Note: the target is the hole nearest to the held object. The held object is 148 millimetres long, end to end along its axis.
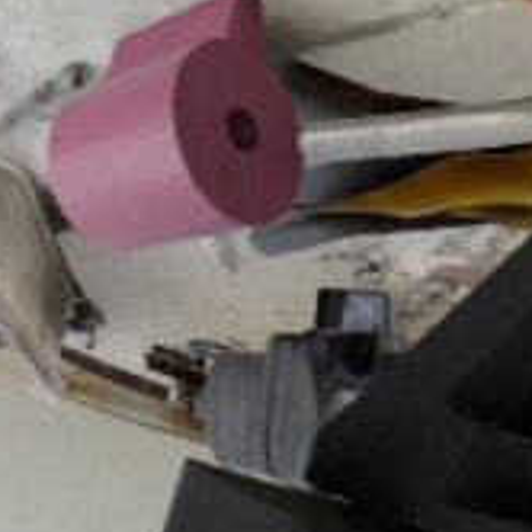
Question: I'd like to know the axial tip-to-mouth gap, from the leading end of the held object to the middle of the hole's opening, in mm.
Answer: 19.5 mm
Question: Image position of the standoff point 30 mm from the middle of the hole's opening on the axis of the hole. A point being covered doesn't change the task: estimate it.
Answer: (350, 95)
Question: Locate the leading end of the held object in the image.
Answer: (307, 143)
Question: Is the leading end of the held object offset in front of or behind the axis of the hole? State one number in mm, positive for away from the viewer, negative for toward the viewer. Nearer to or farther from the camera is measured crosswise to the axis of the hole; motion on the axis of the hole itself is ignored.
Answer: -4.4
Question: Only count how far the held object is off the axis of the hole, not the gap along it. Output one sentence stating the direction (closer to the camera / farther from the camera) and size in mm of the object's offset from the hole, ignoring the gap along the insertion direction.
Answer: The object is 4.4 mm closer to the camera.
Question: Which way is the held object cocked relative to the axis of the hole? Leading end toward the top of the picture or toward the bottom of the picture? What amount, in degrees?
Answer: up, 9 degrees
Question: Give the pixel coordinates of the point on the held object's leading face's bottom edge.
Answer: (311, 162)
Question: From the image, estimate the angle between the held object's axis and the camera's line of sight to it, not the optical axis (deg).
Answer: 50 degrees
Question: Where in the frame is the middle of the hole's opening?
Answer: (242, 129)
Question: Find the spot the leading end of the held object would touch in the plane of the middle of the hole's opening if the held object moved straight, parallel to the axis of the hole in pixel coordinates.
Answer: (238, 162)
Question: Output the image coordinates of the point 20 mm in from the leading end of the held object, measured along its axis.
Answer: (389, 136)
